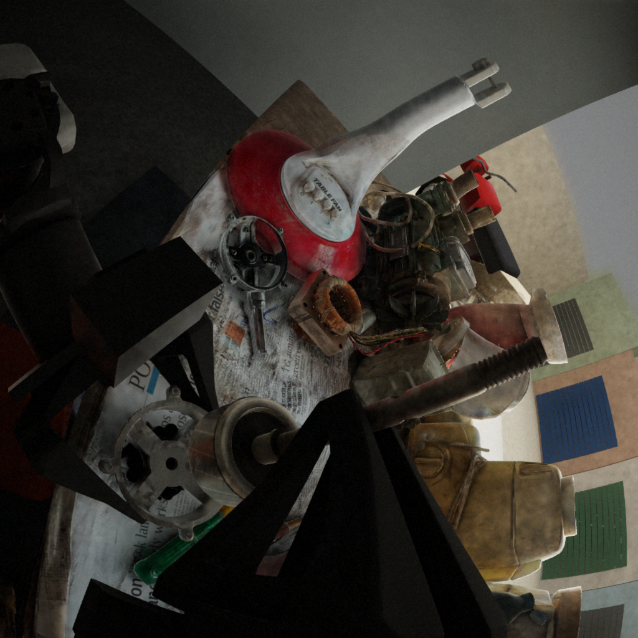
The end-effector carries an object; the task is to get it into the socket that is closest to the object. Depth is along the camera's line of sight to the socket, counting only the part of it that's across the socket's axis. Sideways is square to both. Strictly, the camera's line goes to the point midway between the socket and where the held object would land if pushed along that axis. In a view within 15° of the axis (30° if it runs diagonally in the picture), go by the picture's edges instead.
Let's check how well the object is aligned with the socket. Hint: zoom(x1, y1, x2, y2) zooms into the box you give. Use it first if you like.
zoom(140, 420, 240, 520)
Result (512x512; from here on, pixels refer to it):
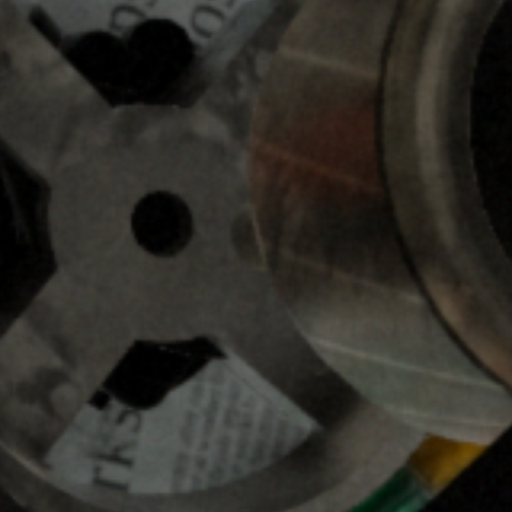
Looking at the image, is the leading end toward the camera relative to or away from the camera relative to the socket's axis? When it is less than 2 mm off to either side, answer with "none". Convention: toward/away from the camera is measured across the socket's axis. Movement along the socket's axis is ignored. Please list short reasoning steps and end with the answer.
Leading end at [263, 235], socket at [162, 223]
Gap along the axis ≈ 30.5 mm
Pushed straight in, it lands at [160, 221]
Its miss has a component of 2.4 px toward the camera
Scale that way ≈ 7.51 px/mm
Offset = 2.4 / 7.51 = 0.3 mm
Answer: none
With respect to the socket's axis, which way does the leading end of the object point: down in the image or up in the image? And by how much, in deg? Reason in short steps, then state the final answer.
Leading end at [263, 235]
30 mm back along its center line: [404, 206]
If it were straight, that would be at [400, 250]
The difference has a component of 44.2 px up in the image
At about 10.44 px/mm, that's 44.2 / 10.44 = 4.2 mm
Its tail end leans asin(4.2 / 30) = 8° that way, so its leading end points down in the image
Answer: Down, 8 degrees
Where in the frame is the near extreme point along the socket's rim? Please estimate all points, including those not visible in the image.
[131, 219]
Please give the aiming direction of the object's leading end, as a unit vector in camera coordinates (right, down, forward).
[-0.73, 0.43, 0.53]
